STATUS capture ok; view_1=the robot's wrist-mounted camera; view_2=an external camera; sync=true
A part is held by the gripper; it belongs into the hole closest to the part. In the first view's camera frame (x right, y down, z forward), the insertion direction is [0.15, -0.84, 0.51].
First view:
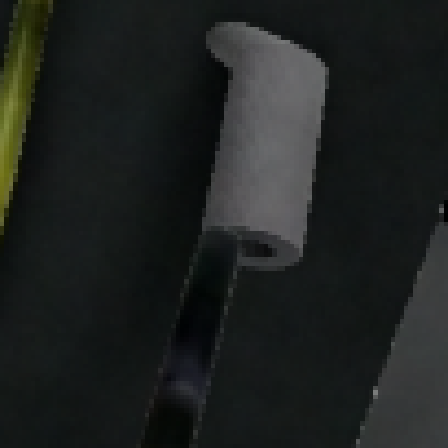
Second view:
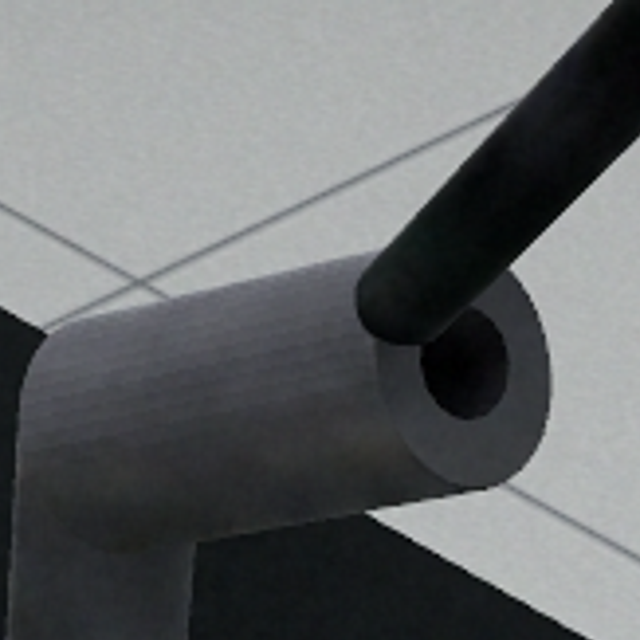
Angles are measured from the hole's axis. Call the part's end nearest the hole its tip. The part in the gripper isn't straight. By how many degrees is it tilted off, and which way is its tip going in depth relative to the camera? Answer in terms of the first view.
23°, tip away from the camera
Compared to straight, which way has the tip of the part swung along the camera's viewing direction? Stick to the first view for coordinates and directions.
Away from the camera
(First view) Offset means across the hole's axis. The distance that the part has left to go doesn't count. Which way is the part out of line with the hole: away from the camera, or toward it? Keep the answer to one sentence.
It is out of line toward the camera.
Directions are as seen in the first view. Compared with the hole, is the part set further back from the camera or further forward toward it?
Further forward
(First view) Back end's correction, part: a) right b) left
a
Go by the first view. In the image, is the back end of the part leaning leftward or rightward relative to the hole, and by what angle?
Leftward, 3°
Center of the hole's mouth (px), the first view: (250, 248)
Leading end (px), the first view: (222, 237)
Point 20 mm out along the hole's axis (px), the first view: (232, 358)
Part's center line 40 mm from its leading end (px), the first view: (170, 429)
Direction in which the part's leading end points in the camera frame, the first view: [0.17, -0.56, 0.81]
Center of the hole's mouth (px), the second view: (465, 362)
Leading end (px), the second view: (393, 311)
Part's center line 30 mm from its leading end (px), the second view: (590, 107)
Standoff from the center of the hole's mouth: 2 mm
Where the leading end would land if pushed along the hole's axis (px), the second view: (374, 316)
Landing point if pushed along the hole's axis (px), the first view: (224, 227)
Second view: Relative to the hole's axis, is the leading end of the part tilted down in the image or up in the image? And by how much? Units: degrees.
Down, 19°
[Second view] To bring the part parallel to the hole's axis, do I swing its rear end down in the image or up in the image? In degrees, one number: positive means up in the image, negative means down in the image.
-19
